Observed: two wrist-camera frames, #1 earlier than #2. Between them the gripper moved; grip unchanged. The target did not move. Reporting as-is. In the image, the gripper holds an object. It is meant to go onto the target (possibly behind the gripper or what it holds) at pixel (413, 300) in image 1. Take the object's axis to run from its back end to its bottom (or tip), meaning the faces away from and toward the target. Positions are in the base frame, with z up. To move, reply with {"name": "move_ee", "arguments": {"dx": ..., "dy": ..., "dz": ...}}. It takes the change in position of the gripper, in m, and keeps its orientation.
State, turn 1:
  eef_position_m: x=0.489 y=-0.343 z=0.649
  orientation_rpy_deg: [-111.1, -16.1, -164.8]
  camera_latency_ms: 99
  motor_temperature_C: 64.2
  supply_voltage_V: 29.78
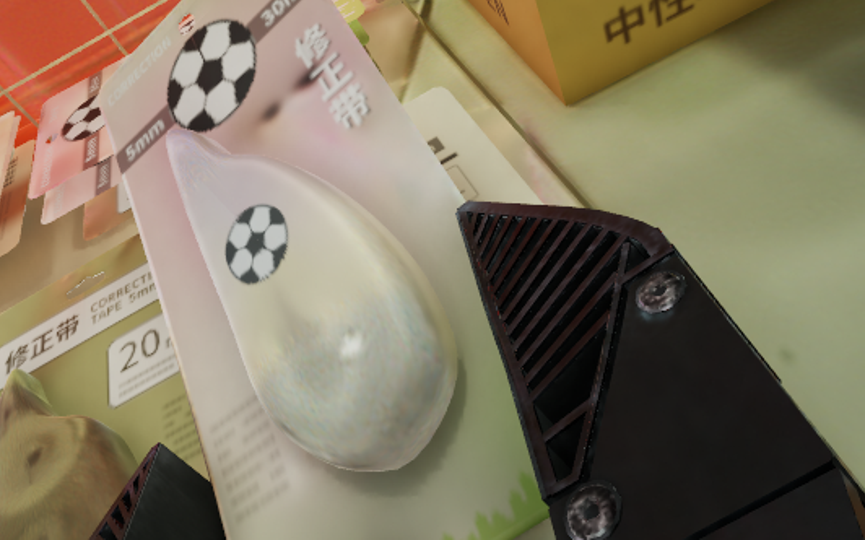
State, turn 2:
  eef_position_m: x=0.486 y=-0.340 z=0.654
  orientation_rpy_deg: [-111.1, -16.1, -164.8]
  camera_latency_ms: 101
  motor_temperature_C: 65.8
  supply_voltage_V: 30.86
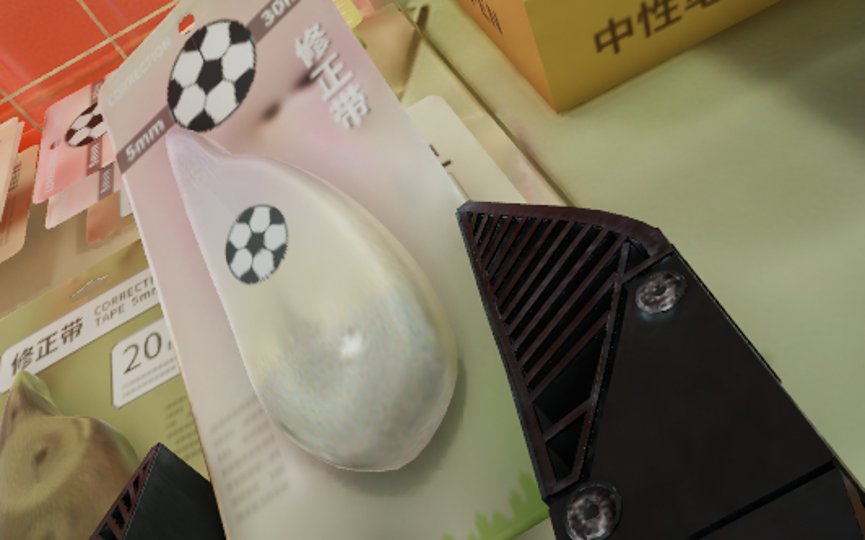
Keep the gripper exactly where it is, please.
{"name": "move_ee", "arguments": {"dx": 0.000, "dy": 0.000, "dz": 0.000}}
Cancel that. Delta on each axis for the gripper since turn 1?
x=-0.003 y=0.003 z=0.005
